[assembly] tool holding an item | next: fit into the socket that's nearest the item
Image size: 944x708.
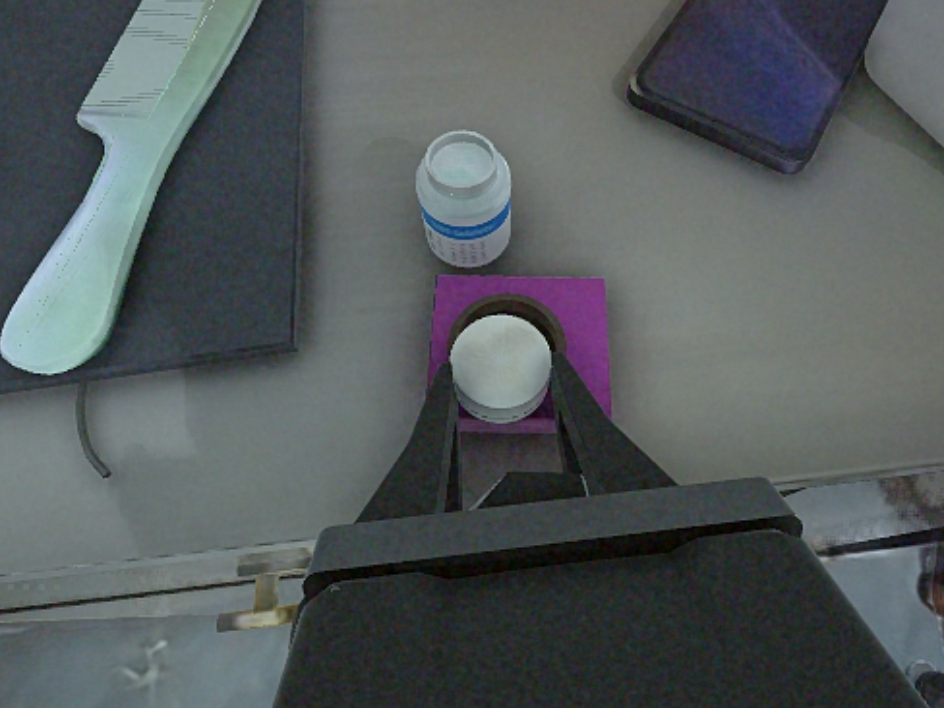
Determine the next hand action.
Shift the item 2.1 mm to the right and 11.2 mm further from the camera. Then guide it straight in.
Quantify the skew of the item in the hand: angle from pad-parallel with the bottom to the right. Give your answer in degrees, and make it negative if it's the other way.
-2
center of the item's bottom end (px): (500, 375)
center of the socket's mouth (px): (507, 345)
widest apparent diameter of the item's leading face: 98 px
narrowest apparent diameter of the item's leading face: 92 px
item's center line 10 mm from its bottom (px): (501, 362)
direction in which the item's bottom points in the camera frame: [-0.06, 0.42, 0.91]
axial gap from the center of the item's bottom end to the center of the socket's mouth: 5.2 mm
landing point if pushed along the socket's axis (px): (500, 381)
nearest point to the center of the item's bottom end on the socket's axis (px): (507, 338)
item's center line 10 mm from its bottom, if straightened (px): (500, 362)
